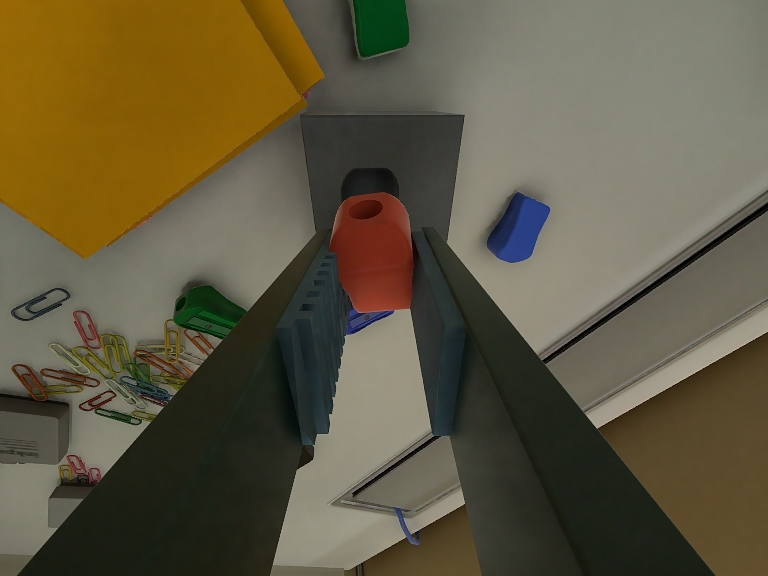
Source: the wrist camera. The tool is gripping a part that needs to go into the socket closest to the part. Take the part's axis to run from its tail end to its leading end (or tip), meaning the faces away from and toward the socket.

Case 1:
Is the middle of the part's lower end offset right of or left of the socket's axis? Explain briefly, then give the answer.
Leading end at (378, 248), socket at (370, 218)
Gap along the axis ≈ 34.1 mm
Pushed straight in, it lands at (366, 210)
Its miss has a component of 2.1 px left
Scale that way ≈ 2.55 px/mm
Offset = 2.1 / 2.55 = 0.8 mm
Answer: left

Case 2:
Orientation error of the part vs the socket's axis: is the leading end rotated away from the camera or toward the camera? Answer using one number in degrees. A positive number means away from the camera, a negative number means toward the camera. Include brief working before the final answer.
Leading end at (378, 248)
10 mm back along its center line: (377, 272)
If it were straight, that would be at (383, 264)
The difference has a component of 6.0 px away from the camera
At about 3.27 px/mm, that's 6.0 / 3.27 = 1.8 mm
Its tail end leans asin(1.8 / 10) = 10° that way, so its leading end points toward the camera
Answer: -10

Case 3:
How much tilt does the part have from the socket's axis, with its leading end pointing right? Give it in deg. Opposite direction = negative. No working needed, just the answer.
13

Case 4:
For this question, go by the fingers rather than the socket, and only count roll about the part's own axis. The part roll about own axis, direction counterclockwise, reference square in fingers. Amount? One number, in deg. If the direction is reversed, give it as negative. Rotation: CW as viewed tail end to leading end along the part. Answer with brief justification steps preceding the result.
Across its leading end, its midline runs from (345, 252) to (411, 244)
Square in the fingers, that would run from (345, 248) to (411, 248)
So it's rolled about 8° counterclockwise
Answer: 8

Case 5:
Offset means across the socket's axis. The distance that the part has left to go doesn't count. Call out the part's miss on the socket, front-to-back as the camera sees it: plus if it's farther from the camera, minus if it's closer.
-3.5 mm

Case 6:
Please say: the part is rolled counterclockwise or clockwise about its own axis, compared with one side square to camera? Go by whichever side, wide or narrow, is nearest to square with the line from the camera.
counterclockwise

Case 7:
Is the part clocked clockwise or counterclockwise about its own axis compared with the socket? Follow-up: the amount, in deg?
counterclockwise, 10°

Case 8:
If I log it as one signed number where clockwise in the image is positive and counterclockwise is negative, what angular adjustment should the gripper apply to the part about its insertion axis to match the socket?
10°
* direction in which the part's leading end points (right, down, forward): [0.01, -0.74, 0.68]
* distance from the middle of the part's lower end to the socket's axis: 3.6 mm
